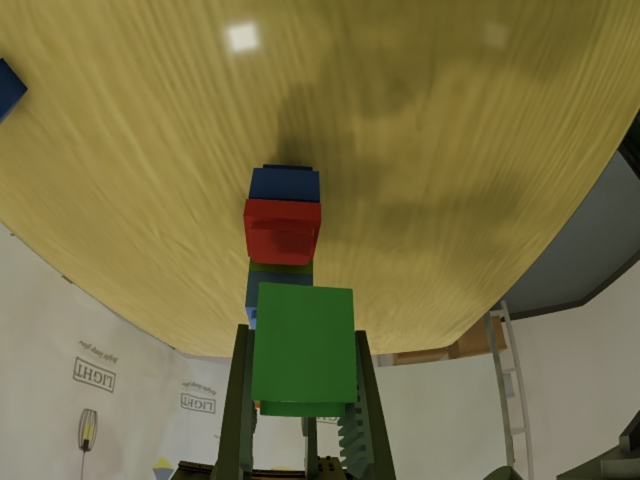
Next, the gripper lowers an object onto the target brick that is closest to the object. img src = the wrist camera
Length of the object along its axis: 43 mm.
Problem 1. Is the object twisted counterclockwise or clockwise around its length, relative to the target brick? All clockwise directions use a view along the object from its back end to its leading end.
clockwise

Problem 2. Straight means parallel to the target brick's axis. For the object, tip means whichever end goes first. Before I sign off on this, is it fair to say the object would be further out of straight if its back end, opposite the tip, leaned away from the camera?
Yes

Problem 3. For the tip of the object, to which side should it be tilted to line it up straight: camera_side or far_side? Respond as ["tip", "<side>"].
["tip", "far_side"]

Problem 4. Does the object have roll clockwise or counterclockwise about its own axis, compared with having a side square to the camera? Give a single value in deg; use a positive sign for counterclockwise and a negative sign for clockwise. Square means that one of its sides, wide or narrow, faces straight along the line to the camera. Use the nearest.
-6.4

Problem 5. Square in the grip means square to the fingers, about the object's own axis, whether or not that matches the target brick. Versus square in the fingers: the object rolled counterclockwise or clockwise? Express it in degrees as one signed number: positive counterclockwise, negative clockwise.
0.2

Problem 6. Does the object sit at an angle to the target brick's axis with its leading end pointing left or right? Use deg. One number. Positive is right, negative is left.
0.6

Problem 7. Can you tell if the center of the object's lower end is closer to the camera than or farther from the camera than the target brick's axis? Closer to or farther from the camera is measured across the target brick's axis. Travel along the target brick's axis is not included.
closer

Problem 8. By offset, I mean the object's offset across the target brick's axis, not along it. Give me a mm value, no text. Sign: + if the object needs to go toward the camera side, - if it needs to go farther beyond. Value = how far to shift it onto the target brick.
-4

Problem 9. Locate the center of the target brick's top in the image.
(280, 249)

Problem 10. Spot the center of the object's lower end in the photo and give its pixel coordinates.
(301, 302)

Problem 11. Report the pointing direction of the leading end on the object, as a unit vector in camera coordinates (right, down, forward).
[0.00, -0.84, 0.54]

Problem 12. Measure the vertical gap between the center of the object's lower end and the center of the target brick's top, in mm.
26 mm

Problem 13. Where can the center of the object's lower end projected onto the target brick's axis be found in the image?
(277, 305)

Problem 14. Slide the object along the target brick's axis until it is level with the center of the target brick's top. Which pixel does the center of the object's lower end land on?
(302, 245)

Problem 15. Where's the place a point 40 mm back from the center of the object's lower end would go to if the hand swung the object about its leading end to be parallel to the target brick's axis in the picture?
(300, 407)
